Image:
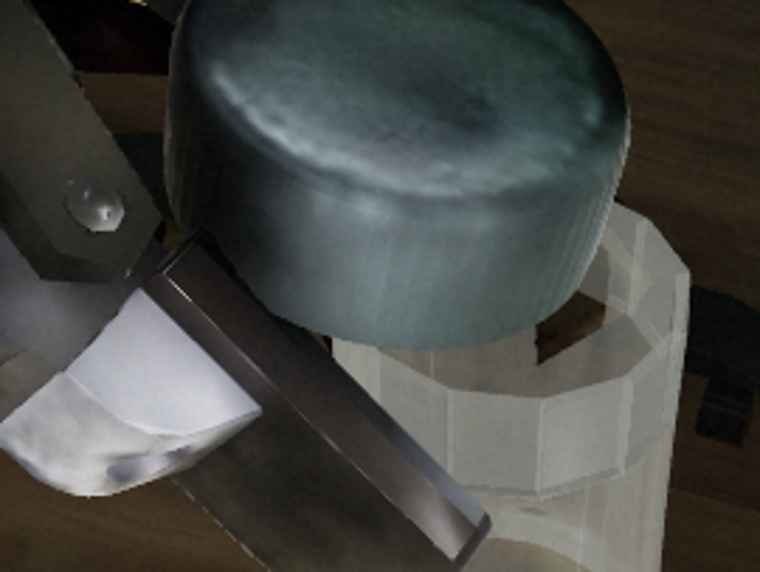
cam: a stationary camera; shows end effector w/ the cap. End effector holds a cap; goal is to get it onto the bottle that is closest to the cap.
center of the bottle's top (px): (513, 285)
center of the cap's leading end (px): (385, 194)
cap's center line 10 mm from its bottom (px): (400, 111)
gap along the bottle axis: 7.3 mm
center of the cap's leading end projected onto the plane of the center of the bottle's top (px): (387, 256)
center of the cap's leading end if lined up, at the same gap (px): (515, 224)

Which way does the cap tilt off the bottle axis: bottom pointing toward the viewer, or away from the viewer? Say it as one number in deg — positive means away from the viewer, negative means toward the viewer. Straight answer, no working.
5

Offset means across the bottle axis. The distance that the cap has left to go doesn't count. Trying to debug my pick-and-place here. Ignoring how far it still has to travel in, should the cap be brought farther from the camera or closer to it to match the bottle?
Closer

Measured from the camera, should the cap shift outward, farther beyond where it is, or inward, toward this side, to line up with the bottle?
Inward

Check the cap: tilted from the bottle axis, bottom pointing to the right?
no

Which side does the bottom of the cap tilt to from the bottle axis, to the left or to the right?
left

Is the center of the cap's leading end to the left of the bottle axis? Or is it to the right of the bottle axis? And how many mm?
12.3 mm left

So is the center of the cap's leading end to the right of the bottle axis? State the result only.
no
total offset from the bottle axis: 12.9 mm
